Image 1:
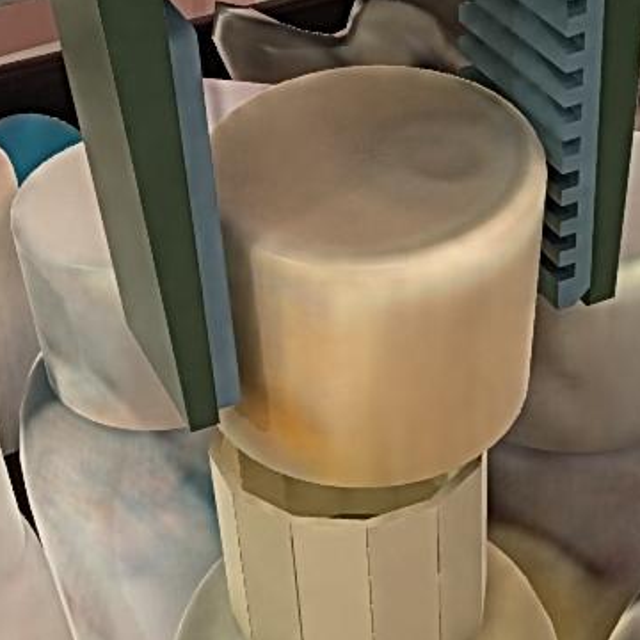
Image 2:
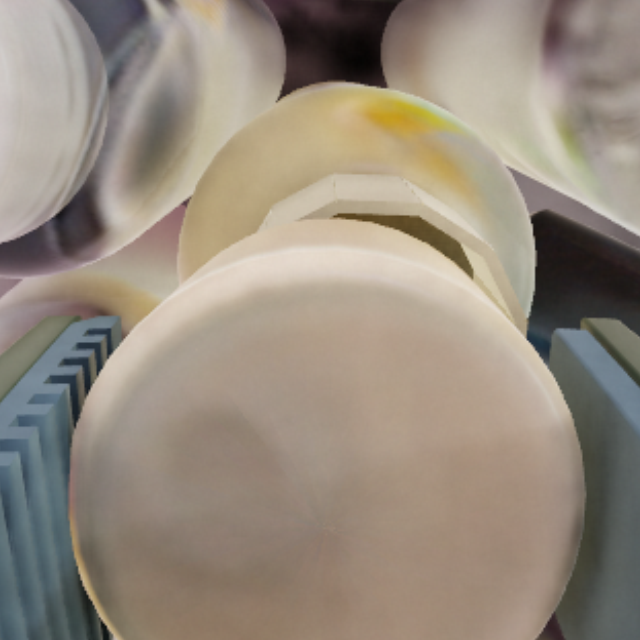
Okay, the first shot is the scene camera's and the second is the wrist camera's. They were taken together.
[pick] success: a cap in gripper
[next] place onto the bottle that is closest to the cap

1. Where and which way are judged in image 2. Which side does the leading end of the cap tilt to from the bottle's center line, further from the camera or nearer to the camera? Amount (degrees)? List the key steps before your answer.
If it were straight, the cap would be seen about 20° from end-on
It's seen about 15° from end-on
Its tail end leans 20 - 15 = 5° nearer to the camera, so its leading end points further from the camera
Final answer: further, 5°

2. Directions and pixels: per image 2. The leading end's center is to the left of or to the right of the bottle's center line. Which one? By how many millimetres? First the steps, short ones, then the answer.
Leading end at (330,409), bottle at (372,354)
Gap along the axis ≈ 4.3 mm
Pushed straight on, it lands at (330,395)
Its miss has a component of 46.2 px to the left
Scale that way ≈ 9.33 px/mm
Offset = 46.2 / 9.33 = 5.0 mm
Final answer: left, 5.0 mm

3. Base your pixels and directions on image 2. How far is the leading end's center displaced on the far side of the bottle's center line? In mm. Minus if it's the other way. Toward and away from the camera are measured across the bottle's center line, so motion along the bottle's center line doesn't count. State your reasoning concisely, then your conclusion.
Image 2: leading end at (330,409), bottle at (372,354)
Image 1: leading end at (362,374), bottle at (346,433)
Let g be the gap along the axis, d the offset away from image 2's camera, and s the offset to the right in image 2
s ≈ -4.9 mm
In image 2 it looks 4.8 mm out along the axis: 0.29 g + 0.95 d + 0.08 s = 4.8
In image 1 it looks 7.2 mm out along the axis: 0.76 g + 0.58 d - 0.3 s = 7.2
Solving: g = 4.4 mm, d = 4.1 mm
Final answer: 4.1
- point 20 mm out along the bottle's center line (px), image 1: (337,301)
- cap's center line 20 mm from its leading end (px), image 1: (361,246)
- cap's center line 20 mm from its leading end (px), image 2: (331,471)
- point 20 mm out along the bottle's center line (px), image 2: (384,421)
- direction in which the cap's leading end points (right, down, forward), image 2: [-0.04, -0.39, 0.92]
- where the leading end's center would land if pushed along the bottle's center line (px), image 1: (364,401)
